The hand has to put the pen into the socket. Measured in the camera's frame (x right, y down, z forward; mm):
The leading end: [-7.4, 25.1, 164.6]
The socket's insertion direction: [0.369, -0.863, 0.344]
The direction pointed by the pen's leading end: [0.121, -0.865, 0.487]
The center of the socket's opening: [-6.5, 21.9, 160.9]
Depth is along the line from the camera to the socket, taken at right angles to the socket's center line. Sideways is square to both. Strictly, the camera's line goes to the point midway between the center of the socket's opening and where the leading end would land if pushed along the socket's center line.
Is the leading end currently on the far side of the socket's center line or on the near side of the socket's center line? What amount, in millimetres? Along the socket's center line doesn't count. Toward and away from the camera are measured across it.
4.7 mm to the far side

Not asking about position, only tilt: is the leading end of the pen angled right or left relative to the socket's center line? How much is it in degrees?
13° left

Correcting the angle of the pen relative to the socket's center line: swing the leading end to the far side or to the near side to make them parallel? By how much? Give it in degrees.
10° to the near side
